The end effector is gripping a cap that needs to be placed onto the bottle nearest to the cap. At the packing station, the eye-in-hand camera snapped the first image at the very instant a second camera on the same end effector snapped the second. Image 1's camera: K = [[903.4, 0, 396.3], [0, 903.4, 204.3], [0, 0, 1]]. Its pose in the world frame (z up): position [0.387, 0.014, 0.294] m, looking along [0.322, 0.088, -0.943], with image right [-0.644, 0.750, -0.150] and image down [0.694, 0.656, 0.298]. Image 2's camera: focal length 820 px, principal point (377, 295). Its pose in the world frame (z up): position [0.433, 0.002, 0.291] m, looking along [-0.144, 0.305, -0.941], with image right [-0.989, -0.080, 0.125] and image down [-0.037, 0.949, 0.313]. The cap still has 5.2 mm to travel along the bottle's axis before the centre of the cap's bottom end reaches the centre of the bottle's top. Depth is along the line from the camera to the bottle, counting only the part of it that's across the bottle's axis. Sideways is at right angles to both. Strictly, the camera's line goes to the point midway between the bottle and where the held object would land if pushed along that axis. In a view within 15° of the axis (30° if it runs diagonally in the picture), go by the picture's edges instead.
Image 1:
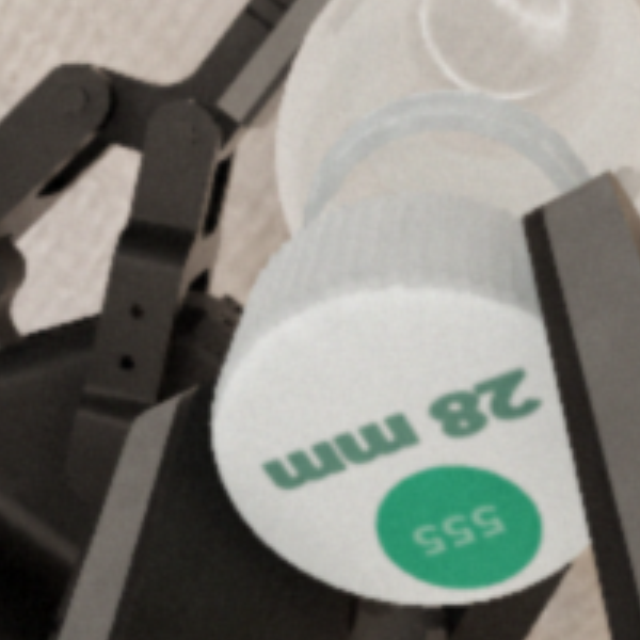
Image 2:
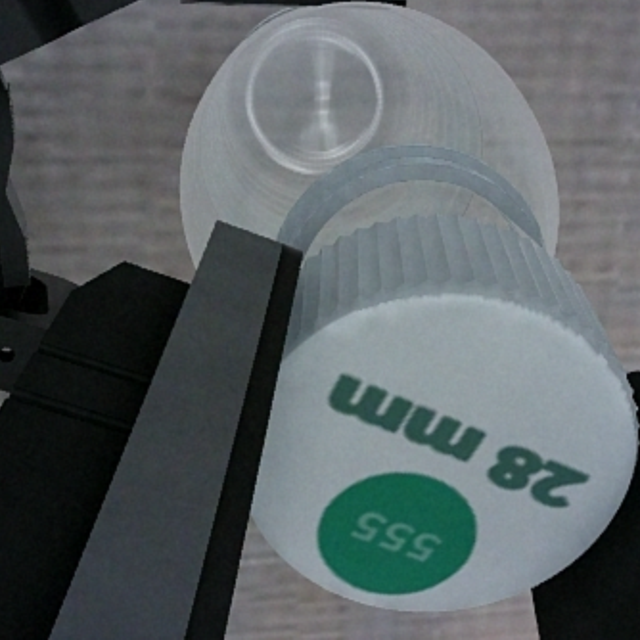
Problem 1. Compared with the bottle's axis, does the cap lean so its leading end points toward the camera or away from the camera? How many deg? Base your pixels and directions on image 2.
5° toward

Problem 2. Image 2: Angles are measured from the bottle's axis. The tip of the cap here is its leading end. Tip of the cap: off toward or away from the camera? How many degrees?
Toward, 5°

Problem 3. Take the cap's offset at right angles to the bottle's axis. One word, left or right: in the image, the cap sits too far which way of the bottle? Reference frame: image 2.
left

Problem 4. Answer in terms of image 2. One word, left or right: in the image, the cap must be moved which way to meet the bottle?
right

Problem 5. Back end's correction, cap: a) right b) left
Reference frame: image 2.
a

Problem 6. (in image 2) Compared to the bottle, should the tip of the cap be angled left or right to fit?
Left.
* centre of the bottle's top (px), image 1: (435, 305)
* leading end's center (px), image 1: (424, 354)
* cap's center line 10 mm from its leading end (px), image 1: (416, 433)
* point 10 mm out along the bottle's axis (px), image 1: (421, 356)
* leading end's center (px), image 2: (425, 376)
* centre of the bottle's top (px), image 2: (437, 342)
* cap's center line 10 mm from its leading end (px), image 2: (438, 445)
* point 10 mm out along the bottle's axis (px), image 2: (461, 386)
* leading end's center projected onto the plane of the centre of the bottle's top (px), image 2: (415, 354)
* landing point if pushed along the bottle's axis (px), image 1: (431, 328)
